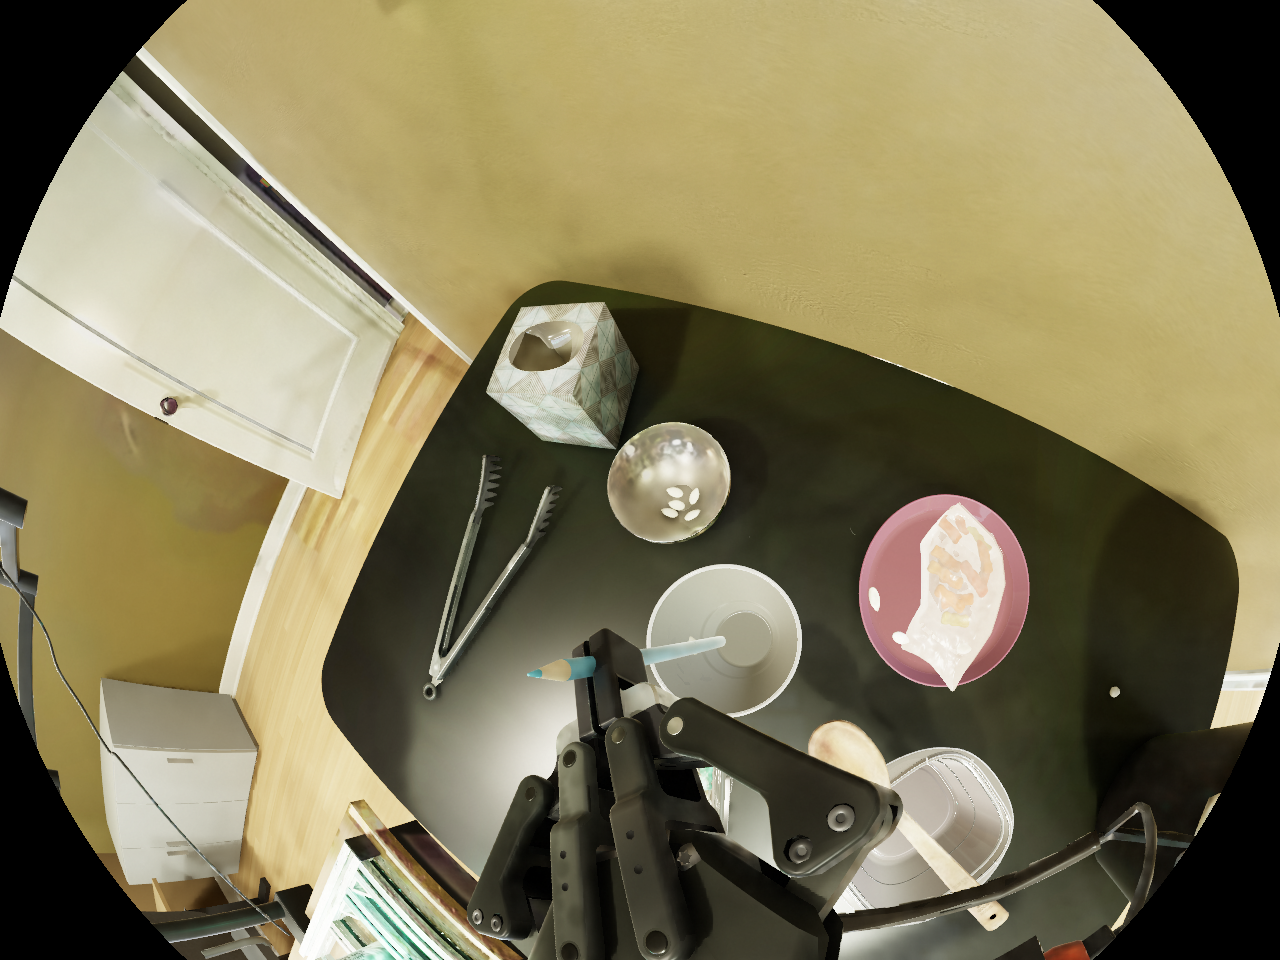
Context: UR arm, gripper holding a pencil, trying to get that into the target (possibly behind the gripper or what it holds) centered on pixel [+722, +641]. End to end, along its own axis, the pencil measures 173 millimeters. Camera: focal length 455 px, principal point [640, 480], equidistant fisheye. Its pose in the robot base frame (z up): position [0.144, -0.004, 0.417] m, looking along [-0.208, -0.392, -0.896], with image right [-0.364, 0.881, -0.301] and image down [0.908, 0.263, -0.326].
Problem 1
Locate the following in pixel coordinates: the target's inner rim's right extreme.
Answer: [798, 636]
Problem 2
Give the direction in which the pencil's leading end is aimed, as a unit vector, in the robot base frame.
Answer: [-0.11, 0.14, -0.98]
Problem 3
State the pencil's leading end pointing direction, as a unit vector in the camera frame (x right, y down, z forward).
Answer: [0.46, 0.26, 0.85]
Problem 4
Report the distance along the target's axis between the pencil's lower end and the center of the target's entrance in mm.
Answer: Hard to tell when looking along the axis: probably 0 to 9 mm. A side view would settle it.
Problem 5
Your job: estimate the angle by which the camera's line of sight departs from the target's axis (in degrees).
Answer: 7°
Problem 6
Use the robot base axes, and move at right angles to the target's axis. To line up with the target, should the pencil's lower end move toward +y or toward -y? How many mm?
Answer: 0 mm
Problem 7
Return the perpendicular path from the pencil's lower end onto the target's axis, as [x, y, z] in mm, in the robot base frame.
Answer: [0.0, 0.1, 0.0]
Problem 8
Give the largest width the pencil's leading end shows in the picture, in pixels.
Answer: 11 px
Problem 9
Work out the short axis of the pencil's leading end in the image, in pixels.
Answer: 11 px
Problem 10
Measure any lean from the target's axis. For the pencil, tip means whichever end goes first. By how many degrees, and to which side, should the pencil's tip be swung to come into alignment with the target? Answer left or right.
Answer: 10 degrees, left
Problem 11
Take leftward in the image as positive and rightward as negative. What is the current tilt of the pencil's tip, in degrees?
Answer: -10°
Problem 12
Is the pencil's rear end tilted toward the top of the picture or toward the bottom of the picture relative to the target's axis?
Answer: Down
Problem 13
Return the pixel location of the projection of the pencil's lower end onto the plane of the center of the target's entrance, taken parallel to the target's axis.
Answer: [722, 641]
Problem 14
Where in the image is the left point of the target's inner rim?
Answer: [649, 642]
